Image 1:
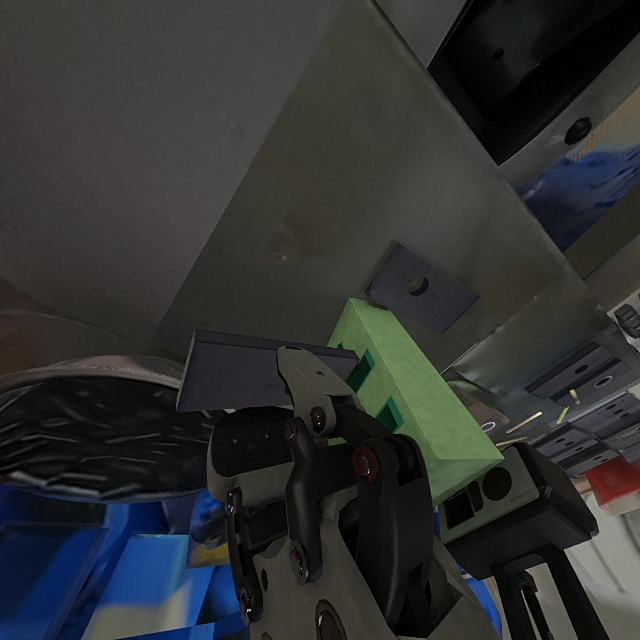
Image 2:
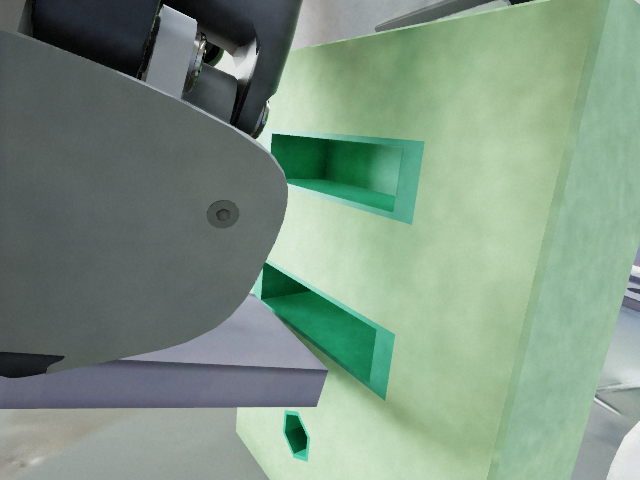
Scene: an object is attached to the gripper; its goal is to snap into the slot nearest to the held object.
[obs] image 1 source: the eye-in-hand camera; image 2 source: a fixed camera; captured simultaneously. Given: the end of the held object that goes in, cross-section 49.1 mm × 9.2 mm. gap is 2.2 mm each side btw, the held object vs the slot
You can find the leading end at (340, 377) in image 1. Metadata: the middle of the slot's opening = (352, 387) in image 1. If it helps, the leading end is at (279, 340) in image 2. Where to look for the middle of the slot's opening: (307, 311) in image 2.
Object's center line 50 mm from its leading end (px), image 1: (280, 377)
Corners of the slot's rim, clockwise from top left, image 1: (364, 354), (371, 368), (341, 416), (337, 401)
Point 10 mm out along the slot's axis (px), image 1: (340, 385)
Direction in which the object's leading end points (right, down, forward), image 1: [0.82, 0.14, 0.56]
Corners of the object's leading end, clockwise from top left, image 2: (254, 293), (328, 369), (316, 407), (246, 320)
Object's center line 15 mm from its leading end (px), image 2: (227, 336)
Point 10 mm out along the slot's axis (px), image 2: (276, 318)
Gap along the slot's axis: 8 mm
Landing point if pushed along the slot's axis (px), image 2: (303, 334)
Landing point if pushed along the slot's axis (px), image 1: (349, 378)
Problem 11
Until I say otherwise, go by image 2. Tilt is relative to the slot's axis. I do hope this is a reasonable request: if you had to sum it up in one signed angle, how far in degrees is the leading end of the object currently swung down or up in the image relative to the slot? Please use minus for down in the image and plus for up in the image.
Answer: -16°
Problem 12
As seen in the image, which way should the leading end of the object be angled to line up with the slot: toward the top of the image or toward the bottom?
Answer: top
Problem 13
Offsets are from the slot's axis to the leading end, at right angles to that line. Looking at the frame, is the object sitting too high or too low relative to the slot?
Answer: Too low
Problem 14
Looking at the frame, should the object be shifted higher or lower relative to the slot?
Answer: Higher
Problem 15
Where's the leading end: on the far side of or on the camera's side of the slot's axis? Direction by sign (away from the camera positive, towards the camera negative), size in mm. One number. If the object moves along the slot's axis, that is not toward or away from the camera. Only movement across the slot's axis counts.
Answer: +4
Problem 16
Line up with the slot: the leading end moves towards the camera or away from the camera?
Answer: Towards
